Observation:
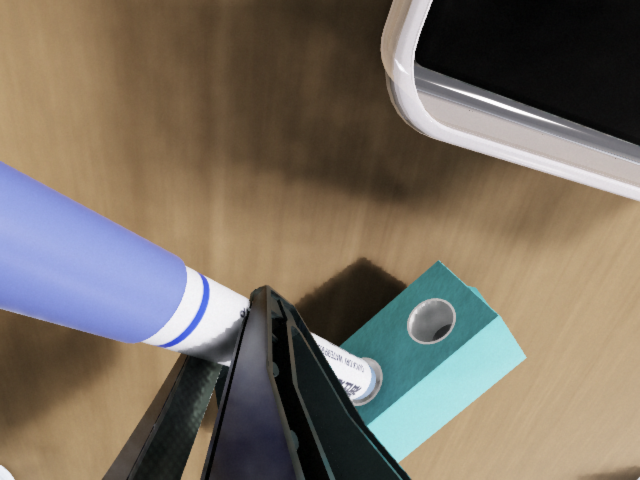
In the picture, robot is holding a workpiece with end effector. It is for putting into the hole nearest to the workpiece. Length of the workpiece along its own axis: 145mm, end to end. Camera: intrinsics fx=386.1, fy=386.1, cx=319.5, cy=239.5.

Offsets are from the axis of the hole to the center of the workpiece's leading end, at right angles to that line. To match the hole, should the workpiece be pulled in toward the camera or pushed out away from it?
Pushed out

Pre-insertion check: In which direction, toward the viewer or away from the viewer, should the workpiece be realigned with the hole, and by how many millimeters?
Away from the viewer, 2.1 mm

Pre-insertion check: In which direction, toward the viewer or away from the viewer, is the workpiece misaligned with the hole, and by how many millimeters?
Toward the viewer, 2.1 mm

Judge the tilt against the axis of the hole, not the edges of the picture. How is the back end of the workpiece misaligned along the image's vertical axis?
Tilted down

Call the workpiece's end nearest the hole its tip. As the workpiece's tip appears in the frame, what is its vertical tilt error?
Tip tilted up

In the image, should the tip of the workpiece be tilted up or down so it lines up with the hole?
down

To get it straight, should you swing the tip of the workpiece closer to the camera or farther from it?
closer

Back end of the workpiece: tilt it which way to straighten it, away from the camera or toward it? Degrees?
Away from the camera, 9°
